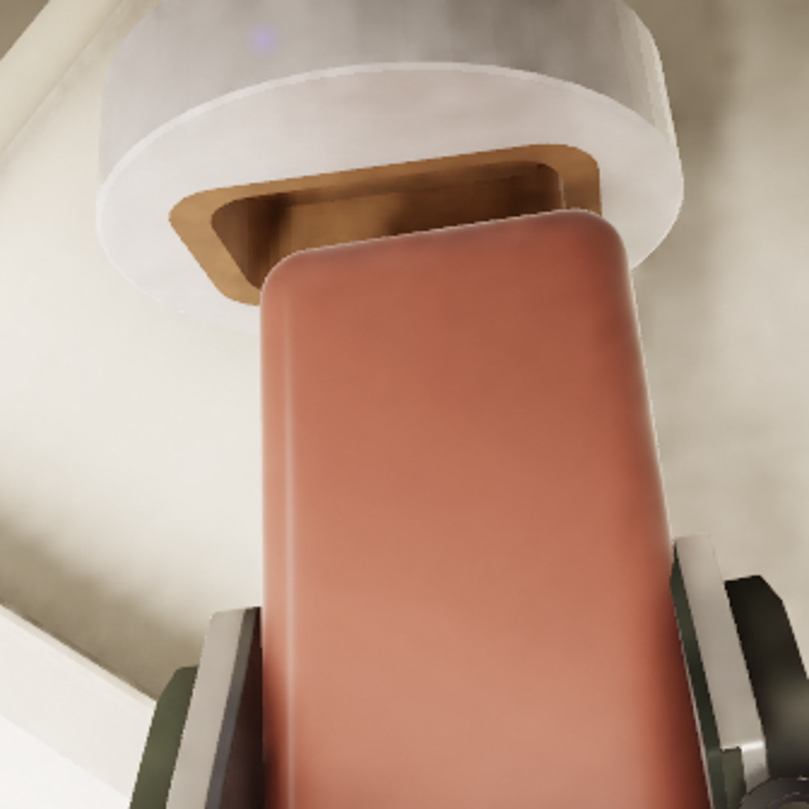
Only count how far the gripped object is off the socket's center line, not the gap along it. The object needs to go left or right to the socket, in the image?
Left
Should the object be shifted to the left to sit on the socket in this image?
Yes
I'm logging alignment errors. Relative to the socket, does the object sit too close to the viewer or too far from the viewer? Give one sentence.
It sits too close to the viewer.
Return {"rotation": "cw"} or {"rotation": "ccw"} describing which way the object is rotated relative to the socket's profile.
{"rotation": "ccw"}
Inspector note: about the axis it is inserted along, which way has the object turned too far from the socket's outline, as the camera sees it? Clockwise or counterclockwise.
counterclockwise
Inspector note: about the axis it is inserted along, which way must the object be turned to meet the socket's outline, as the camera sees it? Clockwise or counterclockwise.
clockwise
